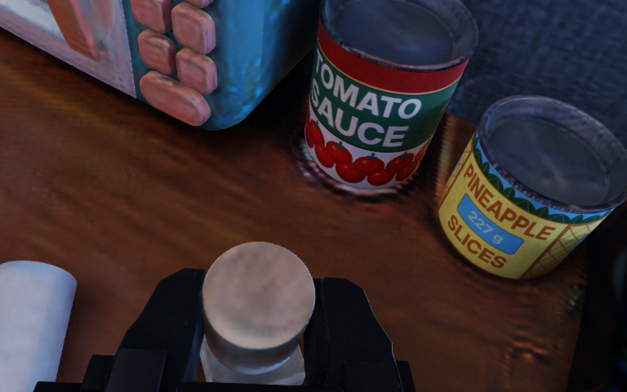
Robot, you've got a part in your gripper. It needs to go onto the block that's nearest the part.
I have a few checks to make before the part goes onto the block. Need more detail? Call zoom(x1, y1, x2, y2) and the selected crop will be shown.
zoom(130, 182, 340, 392)
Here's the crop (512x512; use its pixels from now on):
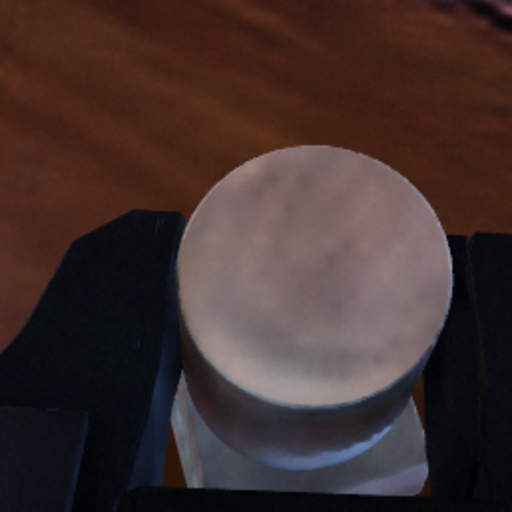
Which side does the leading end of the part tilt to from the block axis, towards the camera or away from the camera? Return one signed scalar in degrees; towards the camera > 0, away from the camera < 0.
-5.4
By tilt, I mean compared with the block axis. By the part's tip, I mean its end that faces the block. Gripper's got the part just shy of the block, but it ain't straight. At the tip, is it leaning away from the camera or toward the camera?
Away
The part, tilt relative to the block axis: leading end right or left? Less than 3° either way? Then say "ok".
ok
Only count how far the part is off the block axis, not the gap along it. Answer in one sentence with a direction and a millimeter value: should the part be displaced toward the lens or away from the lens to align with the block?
It should be displaced 2 mm away from the lens.
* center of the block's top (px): (298, 395)
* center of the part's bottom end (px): (302, 349)
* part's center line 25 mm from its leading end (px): (314, 283)
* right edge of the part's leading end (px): (418, 360)
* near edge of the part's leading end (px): (289, 470)
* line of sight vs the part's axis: 17.0°
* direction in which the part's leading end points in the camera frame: [-0.15, 0.50, 0.85]
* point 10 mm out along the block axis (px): (301, 369)
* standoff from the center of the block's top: 22 mm
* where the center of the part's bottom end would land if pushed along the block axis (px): (295, 409)
